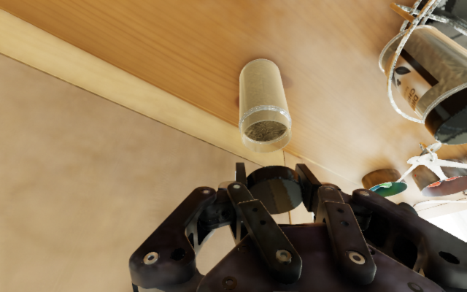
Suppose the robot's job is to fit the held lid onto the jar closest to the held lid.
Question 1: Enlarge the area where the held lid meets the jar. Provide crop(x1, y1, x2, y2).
crop(190, 110, 340, 260)
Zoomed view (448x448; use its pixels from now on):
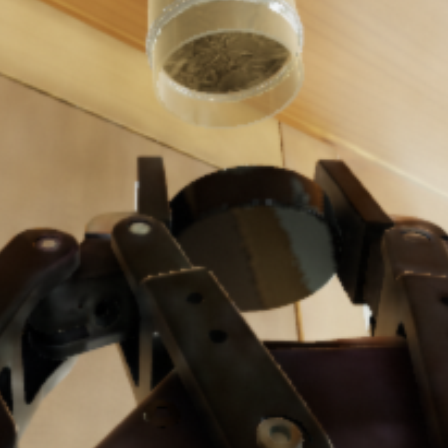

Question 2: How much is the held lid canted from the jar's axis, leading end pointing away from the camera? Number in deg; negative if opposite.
10.3

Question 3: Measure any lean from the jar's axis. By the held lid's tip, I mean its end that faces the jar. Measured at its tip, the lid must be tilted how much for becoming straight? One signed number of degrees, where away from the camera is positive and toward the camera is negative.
-10.3°

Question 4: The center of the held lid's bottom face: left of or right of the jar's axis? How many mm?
Right, 0.7 mm

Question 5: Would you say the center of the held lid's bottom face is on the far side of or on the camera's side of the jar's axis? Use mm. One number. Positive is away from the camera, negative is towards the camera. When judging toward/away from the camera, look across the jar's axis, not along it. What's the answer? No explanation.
22.6

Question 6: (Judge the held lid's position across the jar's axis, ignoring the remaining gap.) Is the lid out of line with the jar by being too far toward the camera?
No
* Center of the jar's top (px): (227, 83)
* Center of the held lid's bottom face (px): (245, 224)
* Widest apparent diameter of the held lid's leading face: 173 px
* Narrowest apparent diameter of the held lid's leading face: 110 px
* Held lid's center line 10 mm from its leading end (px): (251, 256)
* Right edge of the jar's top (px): (305, 74)
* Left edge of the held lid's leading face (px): (161, 234)
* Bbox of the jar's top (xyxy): [152, 27, 304, 129]
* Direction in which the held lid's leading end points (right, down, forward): [0.01, -0.64, 0.77]
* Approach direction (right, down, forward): [0.03, -0.77, 0.64]
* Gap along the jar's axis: 30.2 mm
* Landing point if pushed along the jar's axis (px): (235, 133)
